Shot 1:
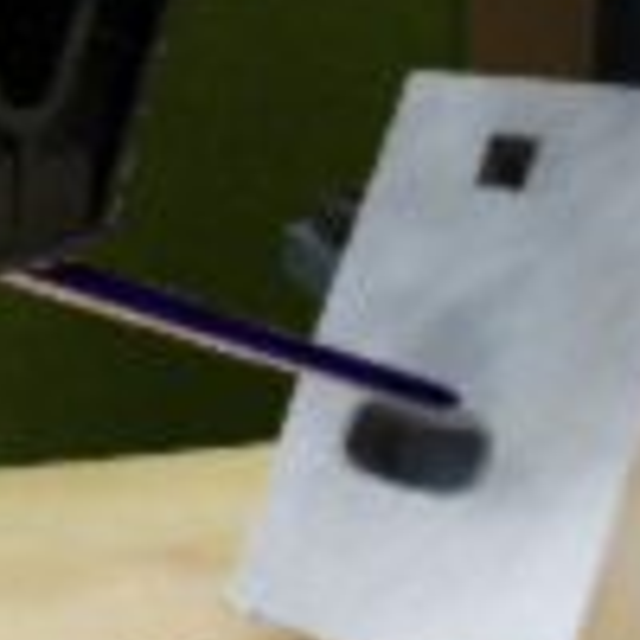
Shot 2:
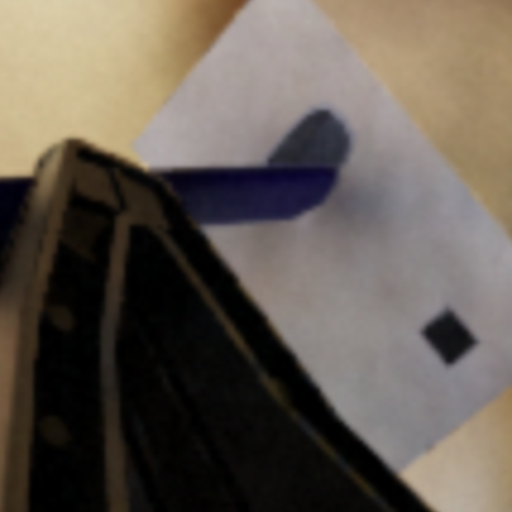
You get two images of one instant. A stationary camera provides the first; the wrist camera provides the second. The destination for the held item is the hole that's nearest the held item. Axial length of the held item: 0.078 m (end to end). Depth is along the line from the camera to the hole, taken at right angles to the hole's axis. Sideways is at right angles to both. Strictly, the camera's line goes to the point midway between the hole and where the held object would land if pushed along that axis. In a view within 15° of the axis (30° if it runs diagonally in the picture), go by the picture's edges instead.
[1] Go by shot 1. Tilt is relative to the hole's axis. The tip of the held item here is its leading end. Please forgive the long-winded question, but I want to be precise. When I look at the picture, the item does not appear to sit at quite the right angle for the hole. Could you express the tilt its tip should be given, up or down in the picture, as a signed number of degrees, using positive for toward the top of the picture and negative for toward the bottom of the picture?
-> -9°
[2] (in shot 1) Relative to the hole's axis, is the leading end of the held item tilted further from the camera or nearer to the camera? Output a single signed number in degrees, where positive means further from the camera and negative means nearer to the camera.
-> -7
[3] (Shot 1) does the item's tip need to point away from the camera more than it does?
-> yes
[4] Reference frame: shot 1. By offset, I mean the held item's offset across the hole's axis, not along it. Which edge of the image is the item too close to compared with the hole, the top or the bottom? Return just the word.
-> top
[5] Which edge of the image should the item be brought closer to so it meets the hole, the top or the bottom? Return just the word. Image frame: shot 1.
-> bottom
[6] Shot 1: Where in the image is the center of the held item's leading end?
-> (435, 399)
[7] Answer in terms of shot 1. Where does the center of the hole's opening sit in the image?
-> (412, 443)
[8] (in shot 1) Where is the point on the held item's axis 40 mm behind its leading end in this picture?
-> (124, 297)
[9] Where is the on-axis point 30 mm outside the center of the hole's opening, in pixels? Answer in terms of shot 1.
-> (235, 345)
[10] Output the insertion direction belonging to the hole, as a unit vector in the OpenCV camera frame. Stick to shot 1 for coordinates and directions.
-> [0.41, 0.35, 0.84]
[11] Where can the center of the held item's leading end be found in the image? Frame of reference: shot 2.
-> (321, 191)
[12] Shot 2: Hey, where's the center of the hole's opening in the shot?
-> (305, 158)
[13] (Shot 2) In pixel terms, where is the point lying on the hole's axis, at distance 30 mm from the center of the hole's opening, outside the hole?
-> (175, 209)
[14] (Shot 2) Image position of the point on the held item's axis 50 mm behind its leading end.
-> (92, 207)
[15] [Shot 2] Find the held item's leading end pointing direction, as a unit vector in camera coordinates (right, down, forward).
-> [0.56, -0.02, 0.83]
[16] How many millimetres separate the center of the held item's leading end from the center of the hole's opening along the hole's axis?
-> 0.2 mm
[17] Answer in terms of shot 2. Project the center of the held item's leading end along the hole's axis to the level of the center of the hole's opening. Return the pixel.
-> (322, 190)
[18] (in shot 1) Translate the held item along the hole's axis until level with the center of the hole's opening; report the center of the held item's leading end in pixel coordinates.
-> (436, 399)
